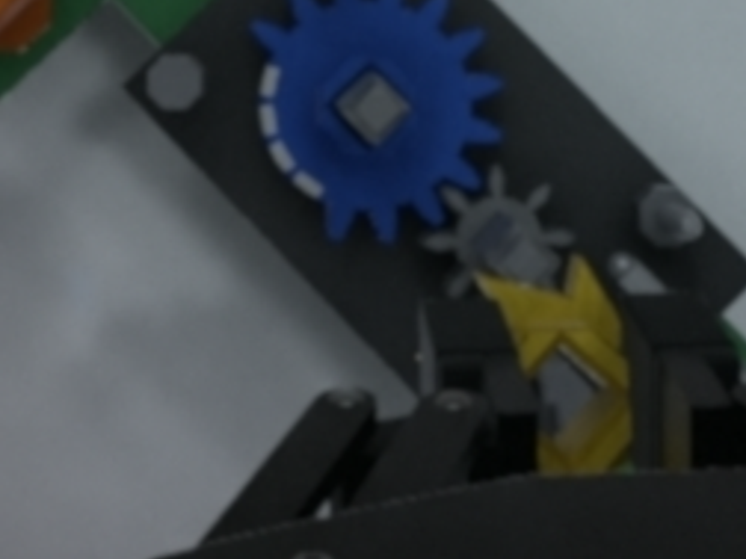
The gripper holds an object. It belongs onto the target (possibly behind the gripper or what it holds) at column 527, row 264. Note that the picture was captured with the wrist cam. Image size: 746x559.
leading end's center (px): (547, 386)
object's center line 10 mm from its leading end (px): (561, 397)
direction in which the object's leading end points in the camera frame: [0.04, 0.15, 0.99]
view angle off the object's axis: 11 degrees
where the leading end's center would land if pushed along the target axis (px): (483, 308)
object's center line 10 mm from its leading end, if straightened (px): (561, 403)
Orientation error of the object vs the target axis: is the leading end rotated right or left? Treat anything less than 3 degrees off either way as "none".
none
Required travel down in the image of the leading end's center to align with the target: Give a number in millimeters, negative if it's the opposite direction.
-6.8
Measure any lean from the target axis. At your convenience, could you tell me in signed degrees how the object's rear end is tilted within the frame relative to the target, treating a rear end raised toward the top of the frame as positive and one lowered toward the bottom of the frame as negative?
+4°
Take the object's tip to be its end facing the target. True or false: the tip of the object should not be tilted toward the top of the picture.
False
